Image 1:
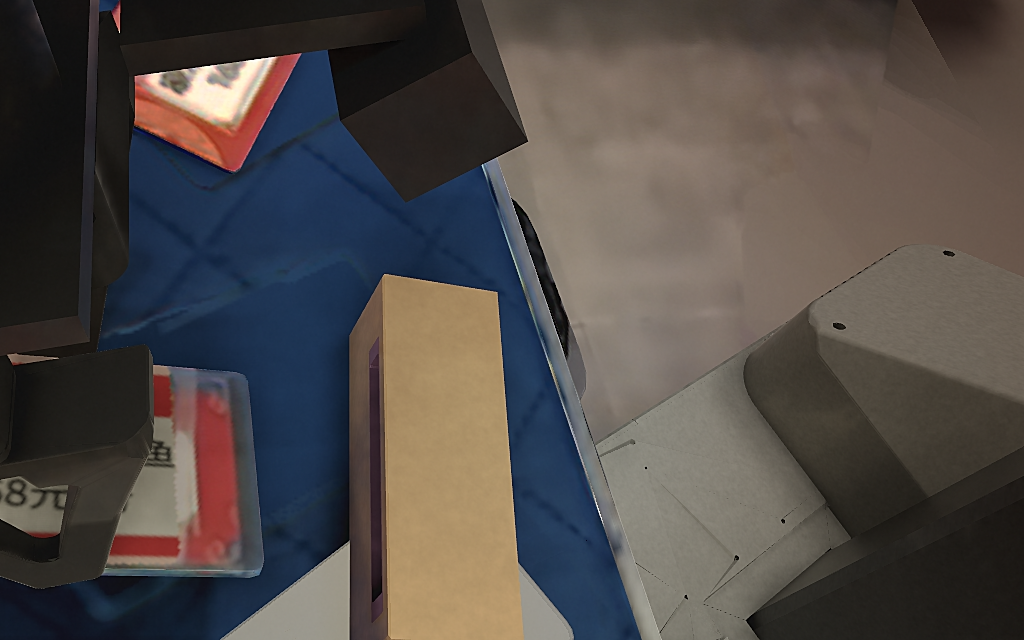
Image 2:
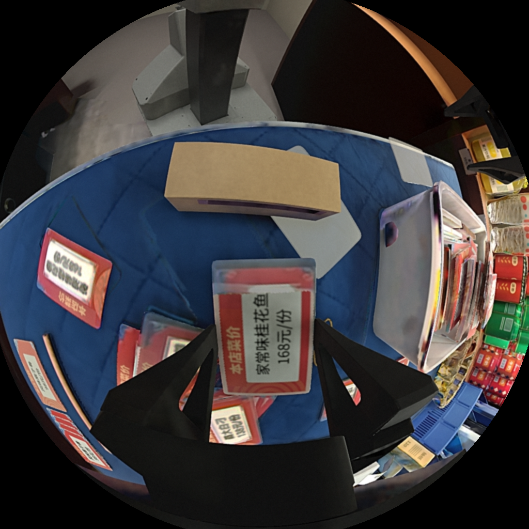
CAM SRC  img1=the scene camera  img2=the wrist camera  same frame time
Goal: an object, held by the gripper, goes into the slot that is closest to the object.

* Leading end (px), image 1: [254, 468]
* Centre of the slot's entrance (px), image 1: [375, 472]
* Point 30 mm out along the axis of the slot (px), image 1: [256, 460]
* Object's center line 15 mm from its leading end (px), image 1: [192, 465]
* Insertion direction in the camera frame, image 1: [0.92, 0.14, 0.36]
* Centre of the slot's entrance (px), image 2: [265, 206]
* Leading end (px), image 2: [263, 258]
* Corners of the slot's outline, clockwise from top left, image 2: [206, 200], [320, 211], [314, 213], [207, 204]
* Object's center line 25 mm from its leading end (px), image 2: [264, 302]
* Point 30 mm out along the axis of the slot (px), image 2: [263, 259]
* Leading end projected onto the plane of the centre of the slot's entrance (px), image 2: [265, 207]
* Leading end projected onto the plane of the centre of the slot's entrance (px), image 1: [371, 480]
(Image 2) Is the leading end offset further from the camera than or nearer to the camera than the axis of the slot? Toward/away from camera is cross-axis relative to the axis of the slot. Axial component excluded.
Further
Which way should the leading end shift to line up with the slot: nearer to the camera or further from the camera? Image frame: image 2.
Nearer
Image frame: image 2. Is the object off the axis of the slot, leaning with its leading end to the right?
No
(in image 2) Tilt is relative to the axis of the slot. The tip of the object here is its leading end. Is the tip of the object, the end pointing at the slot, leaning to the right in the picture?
No
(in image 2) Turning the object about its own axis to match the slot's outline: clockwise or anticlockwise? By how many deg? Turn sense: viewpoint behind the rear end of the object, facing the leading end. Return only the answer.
13 degrees clockwise
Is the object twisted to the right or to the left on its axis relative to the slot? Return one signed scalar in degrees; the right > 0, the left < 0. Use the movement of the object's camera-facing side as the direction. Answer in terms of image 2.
-13
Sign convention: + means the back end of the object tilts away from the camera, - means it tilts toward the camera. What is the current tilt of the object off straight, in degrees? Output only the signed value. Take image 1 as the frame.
-3
